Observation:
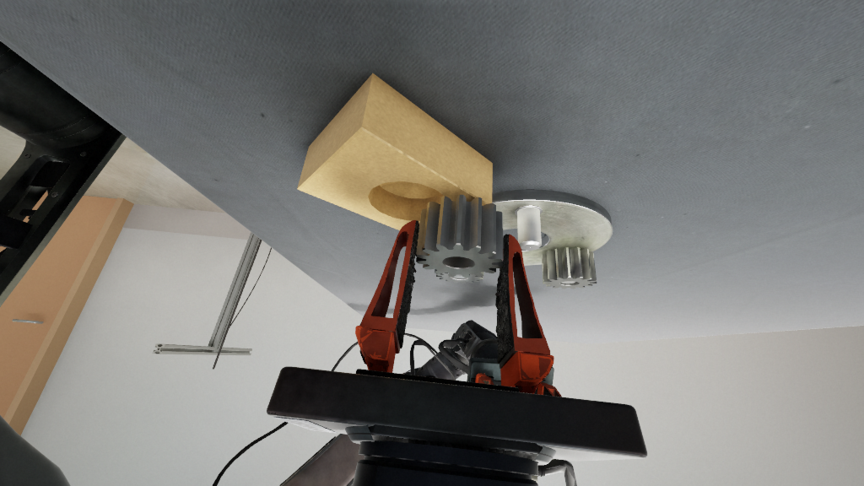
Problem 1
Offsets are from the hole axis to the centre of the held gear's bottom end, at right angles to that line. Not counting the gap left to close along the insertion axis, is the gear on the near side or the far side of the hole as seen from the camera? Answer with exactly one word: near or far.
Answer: near
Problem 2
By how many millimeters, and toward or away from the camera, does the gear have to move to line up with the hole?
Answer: 2.8 mm away from the camera.
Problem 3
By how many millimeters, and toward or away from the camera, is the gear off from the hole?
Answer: 2.8 mm toward the camera.
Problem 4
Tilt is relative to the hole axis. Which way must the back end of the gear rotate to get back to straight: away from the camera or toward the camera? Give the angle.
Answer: Away from the camera, 4°
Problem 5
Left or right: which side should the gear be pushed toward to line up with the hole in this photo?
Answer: left
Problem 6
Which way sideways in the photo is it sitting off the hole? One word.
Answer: right
